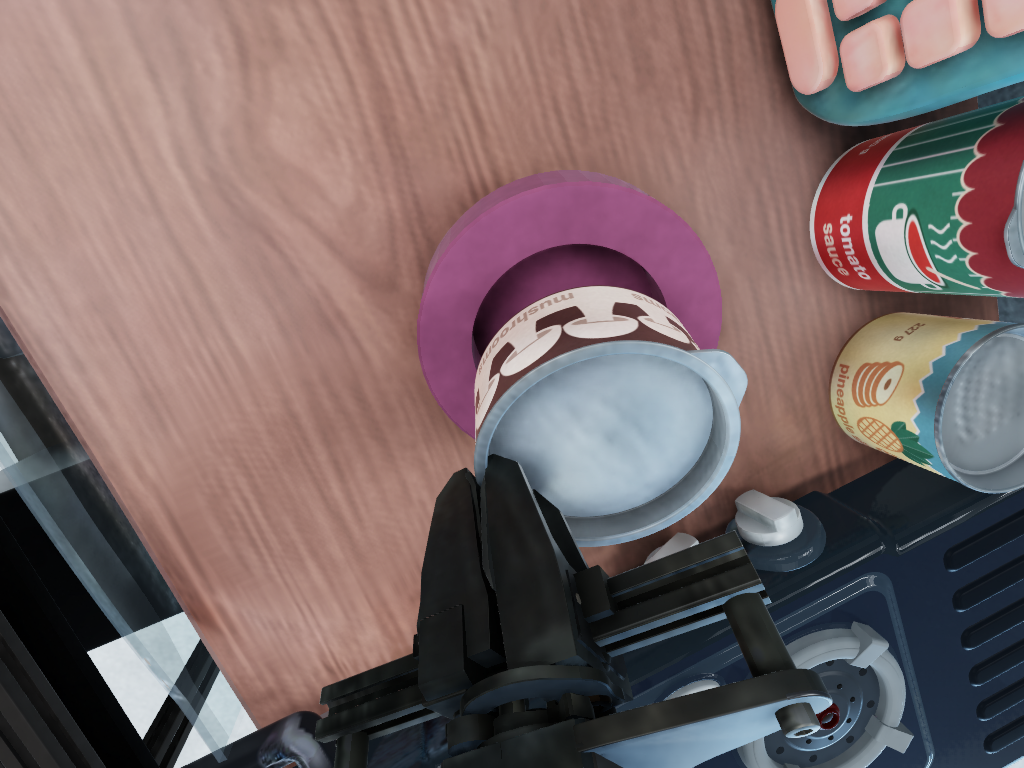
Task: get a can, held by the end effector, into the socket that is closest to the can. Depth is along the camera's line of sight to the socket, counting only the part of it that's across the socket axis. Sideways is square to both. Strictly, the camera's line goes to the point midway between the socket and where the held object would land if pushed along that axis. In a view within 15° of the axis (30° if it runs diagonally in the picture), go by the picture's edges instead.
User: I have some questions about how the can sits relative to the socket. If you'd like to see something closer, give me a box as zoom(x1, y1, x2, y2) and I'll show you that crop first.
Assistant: zoom(410, 190, 810, 590)
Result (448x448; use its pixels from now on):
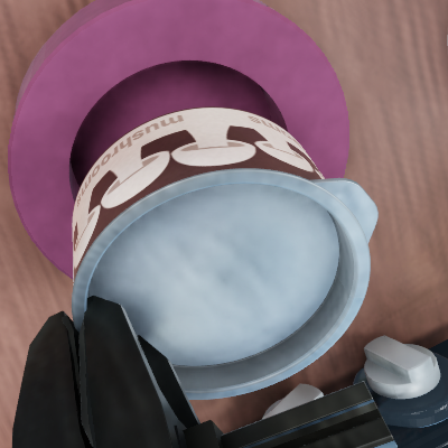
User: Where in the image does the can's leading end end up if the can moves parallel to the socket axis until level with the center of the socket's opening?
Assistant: x=179, y=176
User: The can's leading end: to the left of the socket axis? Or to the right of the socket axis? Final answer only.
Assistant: Left
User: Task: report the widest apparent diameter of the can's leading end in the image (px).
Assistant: 250 px
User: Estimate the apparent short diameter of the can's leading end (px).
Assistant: 199 px
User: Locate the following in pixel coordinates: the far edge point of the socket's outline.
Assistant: x=211, y=256
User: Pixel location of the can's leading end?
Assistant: x=195, y=220
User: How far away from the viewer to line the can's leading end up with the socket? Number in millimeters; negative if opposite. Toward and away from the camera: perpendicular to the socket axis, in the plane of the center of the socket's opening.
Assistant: -1.4
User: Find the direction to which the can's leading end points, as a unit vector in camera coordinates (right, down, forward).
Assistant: [-0.08, -0.56, 0.83]
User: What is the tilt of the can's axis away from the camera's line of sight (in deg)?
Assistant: 36 deg
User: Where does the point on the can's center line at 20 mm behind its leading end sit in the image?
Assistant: x=211, y=267
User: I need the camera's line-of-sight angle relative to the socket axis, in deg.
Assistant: 27 deg
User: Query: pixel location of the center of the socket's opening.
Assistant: x=180, y=171
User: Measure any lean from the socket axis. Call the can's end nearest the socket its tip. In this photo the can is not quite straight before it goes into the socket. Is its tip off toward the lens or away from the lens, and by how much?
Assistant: Toward the lens, 4°
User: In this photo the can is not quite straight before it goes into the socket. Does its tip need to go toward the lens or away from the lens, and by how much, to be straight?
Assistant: Away from the lens, 4°
